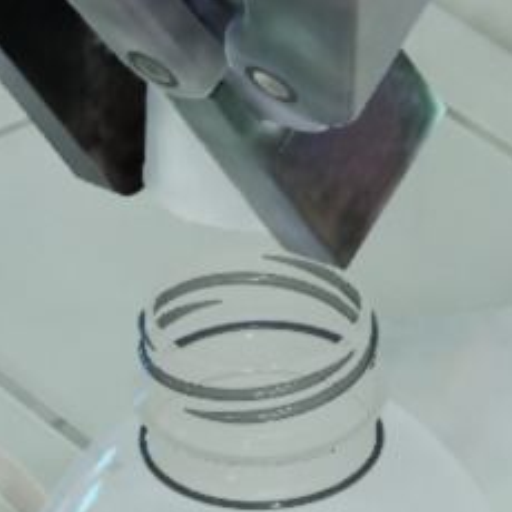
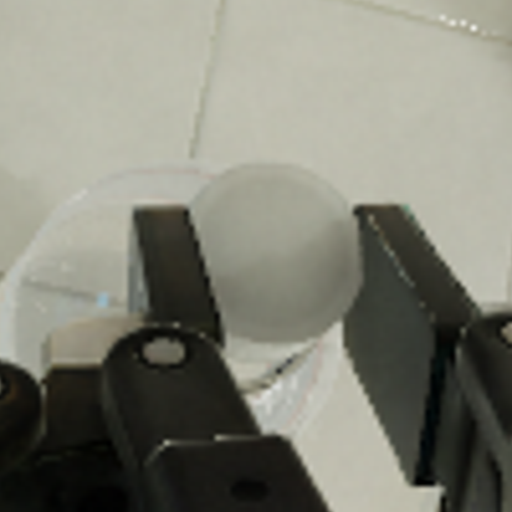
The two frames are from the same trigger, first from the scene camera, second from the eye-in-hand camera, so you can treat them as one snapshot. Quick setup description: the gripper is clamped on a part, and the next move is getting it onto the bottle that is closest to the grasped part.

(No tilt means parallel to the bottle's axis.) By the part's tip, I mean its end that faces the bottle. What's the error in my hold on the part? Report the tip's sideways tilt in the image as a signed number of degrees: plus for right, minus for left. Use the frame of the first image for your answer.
-2°

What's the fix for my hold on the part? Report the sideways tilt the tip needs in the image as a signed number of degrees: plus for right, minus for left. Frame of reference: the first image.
2°

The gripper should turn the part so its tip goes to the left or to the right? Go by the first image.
So the tip goes to the right.

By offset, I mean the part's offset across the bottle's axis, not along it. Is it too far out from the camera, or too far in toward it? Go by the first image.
Too far out from the camera, 4 mm.

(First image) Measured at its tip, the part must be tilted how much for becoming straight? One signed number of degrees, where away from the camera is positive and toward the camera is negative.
+8°

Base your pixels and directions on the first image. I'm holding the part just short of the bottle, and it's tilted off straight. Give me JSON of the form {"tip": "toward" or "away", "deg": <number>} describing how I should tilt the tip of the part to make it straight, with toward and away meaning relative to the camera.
{"tip": "away", "deg": 8}

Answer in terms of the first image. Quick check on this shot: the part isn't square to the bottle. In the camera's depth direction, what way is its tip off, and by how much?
Toward the camera, 8°

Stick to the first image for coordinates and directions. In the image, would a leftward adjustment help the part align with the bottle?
Yes

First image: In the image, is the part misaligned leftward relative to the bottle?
No
